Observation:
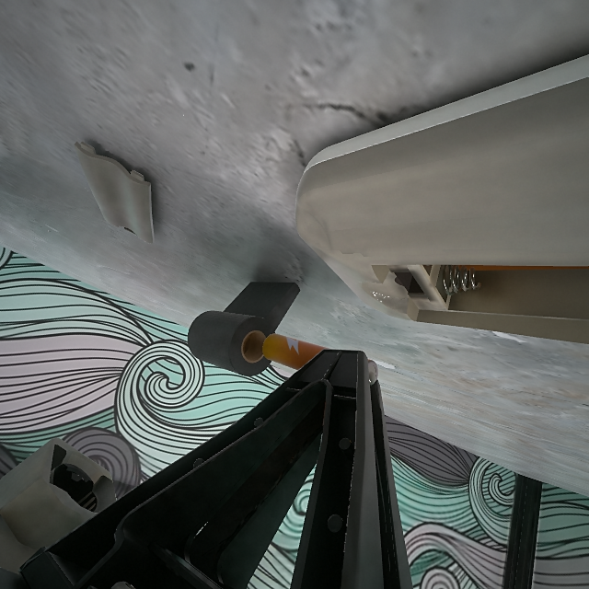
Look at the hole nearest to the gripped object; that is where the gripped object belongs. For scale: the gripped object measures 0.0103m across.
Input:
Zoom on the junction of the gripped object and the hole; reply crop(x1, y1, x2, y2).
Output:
crop(210, 280, 340, 410)
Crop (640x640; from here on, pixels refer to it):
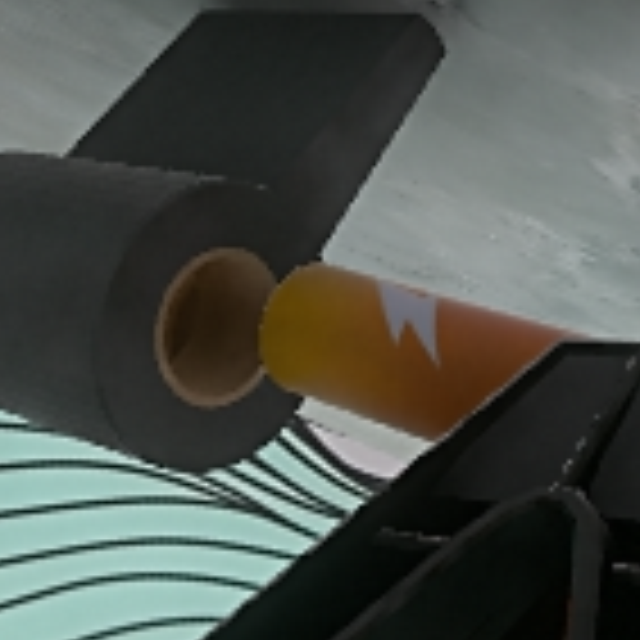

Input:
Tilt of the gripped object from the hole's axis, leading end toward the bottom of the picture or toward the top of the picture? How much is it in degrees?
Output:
Up, 3.4°

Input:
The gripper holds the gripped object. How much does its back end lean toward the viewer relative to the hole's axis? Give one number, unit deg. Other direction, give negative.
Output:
-1.7

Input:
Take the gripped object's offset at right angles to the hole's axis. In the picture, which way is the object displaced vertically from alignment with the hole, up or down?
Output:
Up

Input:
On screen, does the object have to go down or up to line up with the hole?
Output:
Down

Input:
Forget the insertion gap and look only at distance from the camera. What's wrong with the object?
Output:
Too far from the camera.

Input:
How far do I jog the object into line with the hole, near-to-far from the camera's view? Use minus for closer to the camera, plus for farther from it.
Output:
-3 mm
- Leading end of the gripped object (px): [303, 325]
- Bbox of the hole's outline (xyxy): [163, 257, 275, 397]
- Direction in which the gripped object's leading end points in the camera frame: [-0.72, -0.10, 0.69]
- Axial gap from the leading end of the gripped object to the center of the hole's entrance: 6 mm
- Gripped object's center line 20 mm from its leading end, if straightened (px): [494, 368]
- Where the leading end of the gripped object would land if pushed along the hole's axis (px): [253, 313]
